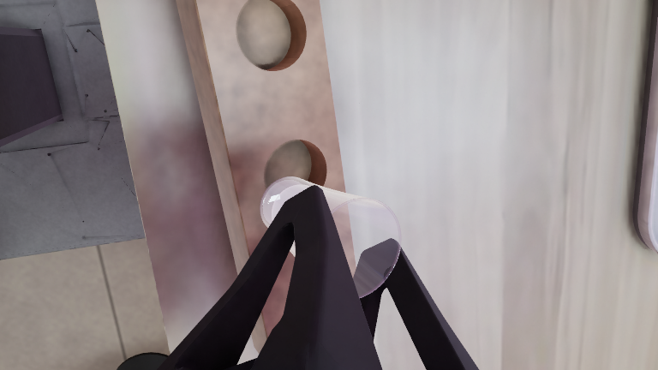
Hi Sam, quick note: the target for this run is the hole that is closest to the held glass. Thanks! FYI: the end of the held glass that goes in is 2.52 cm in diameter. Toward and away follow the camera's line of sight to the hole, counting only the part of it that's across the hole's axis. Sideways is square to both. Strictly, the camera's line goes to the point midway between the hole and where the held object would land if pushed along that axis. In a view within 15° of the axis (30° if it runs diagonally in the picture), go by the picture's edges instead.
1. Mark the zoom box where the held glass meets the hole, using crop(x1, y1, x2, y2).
crop(160, 100, 380, 320)
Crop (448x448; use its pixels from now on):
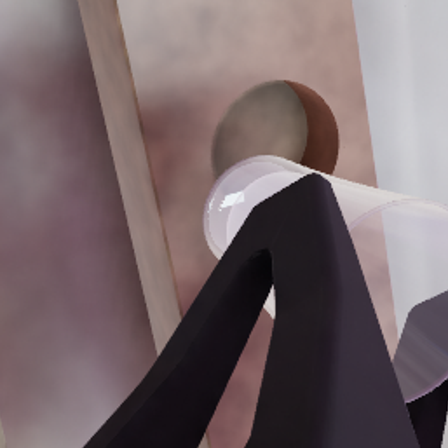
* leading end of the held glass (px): (257, 212)
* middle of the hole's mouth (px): (277, 149)
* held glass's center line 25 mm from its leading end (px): (314, 249)
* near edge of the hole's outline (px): (220, 117)
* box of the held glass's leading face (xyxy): [200, 153, 311, 269]
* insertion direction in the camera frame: [-0.47, -0.22, 0.85]
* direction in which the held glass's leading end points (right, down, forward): [-0.48, -0.23, 0.85]
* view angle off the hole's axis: 27°
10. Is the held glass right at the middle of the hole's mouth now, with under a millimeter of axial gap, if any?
no
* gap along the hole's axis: 4.7 mm
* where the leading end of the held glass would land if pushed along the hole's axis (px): (247, 206)
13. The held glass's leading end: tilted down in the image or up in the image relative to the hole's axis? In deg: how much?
1° up
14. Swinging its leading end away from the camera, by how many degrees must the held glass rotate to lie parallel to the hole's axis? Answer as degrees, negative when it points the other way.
1
